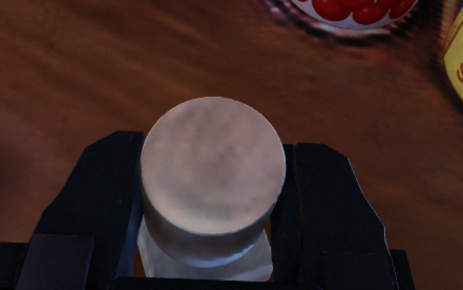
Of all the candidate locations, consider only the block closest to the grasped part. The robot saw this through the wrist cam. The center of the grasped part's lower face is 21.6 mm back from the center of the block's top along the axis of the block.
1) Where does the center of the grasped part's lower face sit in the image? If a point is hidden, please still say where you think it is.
(206, 204)
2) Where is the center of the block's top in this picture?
(204, 228)
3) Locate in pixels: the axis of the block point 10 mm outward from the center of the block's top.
(205, 214)
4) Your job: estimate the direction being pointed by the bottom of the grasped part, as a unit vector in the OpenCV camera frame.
[-0.15, 0.50, 0.85]
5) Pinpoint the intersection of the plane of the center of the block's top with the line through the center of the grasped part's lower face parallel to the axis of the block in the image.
(203, 236)
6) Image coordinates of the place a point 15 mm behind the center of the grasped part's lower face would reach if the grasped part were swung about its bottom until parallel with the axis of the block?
(209, 178)
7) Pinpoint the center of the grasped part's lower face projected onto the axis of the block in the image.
(207, 196)
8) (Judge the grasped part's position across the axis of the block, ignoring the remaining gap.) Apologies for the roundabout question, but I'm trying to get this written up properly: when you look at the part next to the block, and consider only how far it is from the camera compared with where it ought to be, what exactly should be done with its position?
Move it farther from the camera
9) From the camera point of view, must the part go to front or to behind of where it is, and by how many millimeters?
To behind, 2.0 mm
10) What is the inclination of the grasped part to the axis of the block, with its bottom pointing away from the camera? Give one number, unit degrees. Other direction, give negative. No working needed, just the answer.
5
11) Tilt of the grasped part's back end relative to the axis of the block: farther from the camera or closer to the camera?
closer
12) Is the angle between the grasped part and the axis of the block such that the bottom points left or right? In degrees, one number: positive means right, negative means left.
-1
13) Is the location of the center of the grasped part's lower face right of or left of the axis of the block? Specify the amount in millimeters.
0.1 mm left
